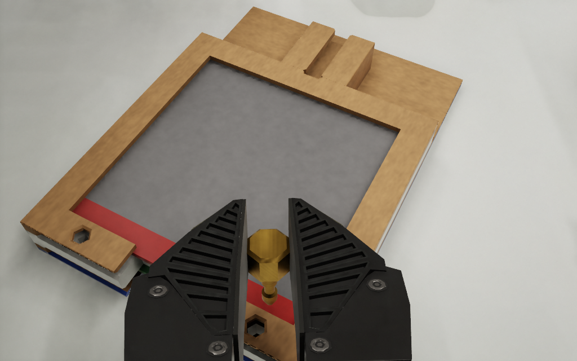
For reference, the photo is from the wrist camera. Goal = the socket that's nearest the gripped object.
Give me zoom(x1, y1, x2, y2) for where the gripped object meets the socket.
zoom(200, 231, 330, 361)
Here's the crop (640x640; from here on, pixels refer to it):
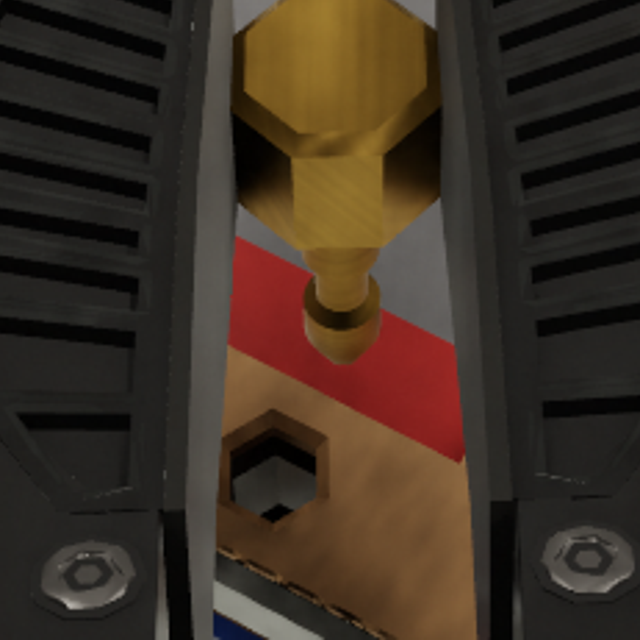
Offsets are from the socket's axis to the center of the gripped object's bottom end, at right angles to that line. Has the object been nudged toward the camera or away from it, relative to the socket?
Away from it
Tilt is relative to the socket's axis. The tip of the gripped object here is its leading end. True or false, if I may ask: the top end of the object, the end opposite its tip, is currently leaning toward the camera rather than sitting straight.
False
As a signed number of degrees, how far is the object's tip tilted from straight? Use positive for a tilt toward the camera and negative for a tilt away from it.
+9.3°
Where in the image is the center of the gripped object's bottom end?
(343, 353)
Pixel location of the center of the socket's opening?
(272, 469)
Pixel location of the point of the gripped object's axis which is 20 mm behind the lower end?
(339, 201)
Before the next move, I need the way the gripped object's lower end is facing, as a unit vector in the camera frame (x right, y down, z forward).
[-0.01, 0.71, 0.70]
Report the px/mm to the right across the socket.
12.5
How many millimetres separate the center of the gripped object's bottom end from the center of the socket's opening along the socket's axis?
8.2 mm
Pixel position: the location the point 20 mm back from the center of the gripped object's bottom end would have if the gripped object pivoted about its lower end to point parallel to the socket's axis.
(340, 239)
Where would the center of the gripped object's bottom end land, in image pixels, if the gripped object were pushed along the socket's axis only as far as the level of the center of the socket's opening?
(344, 395)
